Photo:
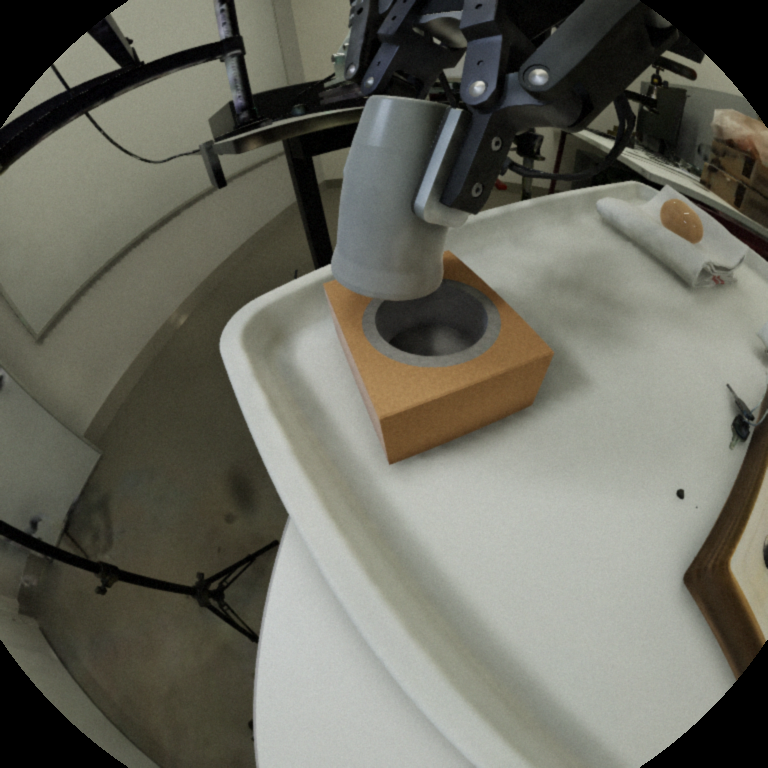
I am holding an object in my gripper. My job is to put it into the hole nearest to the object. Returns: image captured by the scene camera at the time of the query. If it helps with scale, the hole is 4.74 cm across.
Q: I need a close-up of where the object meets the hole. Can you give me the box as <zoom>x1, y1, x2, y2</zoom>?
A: <zoom>190, 0, 600, 410</zoom>
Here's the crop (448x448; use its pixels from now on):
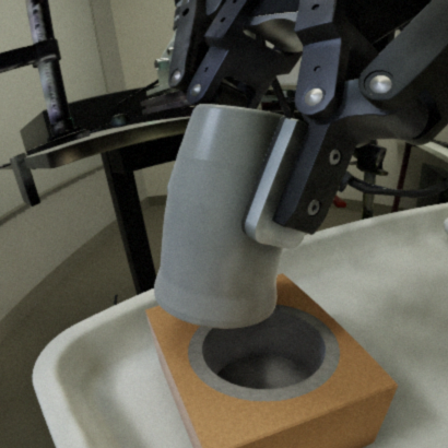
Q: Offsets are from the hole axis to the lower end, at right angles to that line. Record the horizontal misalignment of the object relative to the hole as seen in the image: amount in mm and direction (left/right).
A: 17.4 mm left
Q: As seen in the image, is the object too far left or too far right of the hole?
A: Too far left
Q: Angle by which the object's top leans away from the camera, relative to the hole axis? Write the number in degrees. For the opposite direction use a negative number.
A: 1.3
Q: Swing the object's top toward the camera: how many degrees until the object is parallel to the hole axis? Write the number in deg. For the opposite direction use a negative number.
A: 1.3
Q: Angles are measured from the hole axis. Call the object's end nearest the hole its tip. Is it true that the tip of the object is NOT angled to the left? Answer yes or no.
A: no
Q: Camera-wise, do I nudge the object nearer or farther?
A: nearer
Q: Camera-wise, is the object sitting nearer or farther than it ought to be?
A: farther
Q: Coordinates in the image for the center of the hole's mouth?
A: x=263, y=344
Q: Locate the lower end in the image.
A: x=215, y=295
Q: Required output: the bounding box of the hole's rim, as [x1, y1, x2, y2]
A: [202, 310, 325, 389]
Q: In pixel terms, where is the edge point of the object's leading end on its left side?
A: x=154, y=290
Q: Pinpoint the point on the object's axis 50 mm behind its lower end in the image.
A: x=232, y=166
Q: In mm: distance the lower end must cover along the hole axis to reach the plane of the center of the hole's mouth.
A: 15.1 mm
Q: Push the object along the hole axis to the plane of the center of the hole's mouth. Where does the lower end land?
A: x=218, y=326
